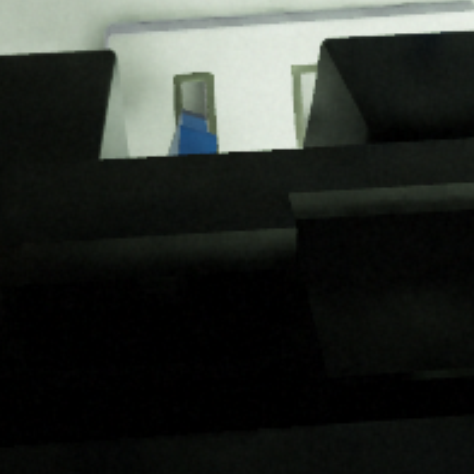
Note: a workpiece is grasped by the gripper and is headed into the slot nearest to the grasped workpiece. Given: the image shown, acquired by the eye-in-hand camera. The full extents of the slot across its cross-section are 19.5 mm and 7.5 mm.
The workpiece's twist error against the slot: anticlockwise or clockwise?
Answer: The twist error is clockwise.
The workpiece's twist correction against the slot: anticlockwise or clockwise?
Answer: The twist correction is anticlockwise.
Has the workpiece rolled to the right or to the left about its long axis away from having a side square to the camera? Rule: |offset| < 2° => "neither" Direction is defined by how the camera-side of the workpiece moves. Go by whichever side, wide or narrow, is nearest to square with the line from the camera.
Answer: Right
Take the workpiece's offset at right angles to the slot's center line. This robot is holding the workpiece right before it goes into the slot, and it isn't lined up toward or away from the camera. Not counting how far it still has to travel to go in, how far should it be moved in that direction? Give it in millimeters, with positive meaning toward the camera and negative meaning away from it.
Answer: -1.8 mm
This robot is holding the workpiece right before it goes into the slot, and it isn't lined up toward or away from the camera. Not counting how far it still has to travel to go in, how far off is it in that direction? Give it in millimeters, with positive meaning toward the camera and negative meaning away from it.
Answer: +1.8 mm
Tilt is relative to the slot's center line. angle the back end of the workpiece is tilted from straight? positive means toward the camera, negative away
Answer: -8.4°
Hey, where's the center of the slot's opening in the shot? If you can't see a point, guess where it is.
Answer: (195, 115)
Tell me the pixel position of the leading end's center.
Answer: (183, 143)
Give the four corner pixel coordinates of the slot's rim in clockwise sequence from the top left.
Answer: (181, 82), (206, 80), (210, 147), (184, 149)
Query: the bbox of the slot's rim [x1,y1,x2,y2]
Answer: [181, 80, 210, 149]
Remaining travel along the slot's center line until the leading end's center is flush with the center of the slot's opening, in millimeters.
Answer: 19.9 mm
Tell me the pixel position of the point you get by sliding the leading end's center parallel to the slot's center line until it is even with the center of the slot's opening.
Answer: (179, 111)
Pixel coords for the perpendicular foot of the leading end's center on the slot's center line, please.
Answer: (201, 148)
